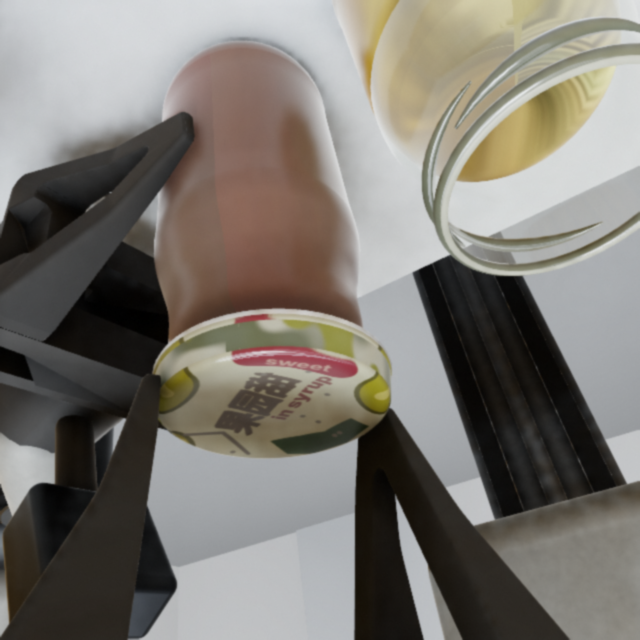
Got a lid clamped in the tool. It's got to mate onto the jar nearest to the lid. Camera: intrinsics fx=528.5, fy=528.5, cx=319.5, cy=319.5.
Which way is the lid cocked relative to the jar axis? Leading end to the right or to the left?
Right
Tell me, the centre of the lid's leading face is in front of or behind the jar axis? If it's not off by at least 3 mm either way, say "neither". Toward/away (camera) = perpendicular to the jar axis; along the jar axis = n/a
In front
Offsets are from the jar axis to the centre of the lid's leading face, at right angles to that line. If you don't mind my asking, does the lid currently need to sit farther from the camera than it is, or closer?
farther
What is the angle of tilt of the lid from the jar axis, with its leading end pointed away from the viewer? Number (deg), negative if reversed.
-1
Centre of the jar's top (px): (269, 357)
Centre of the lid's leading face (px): (274, 379)
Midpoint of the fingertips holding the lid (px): (271, 402)
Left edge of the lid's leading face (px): (155, 385)
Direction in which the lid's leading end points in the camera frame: [-0.07, -0.80, 0.60]
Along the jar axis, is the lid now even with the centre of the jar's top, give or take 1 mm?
No
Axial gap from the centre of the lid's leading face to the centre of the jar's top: 10.3 mm
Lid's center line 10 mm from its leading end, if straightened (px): (278, 414)
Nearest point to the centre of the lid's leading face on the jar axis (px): (273, 390)
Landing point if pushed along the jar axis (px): (271, 345)
